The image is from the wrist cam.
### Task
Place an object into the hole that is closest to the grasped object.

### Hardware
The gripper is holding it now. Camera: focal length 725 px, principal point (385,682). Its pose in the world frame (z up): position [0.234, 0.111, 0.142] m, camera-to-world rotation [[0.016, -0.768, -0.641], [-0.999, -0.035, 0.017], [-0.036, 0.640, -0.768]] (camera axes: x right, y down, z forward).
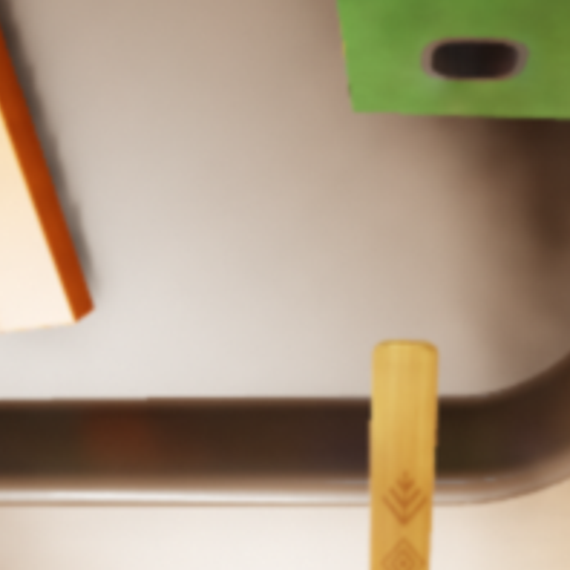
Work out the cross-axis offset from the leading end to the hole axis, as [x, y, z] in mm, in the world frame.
[0.2, -5.3, 0.5]

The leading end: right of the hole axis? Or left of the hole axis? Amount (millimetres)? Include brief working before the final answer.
Leading end at (405,342), hole at (473,60)
Gap along the axis ≈ 23.1 mm
Pushed straight in, it lands at (414,62)
Its miss has a component of 58.8 px left
Scale that way ≈ 11.05 px/mm
Offset = 58.8 / 11.05 = 5.3 mm
=> Left, 5.3 mm

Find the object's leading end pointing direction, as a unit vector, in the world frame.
[0.95, 0.01, -0.33]

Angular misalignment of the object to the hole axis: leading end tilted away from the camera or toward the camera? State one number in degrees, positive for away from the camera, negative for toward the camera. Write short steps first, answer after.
If it were straight, the object would be seen about 87° from end-on
It's seen about 86° from end-on
Its back end leans 87 - 86 = 1° toward the camera, so its leading end points away from the camera
=> 1
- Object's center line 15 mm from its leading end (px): (401,491)
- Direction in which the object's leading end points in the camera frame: [0.02, -0.93, -0.36]
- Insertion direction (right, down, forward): [0.03, -0.93, -0.38]
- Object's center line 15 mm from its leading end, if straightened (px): (400,491)
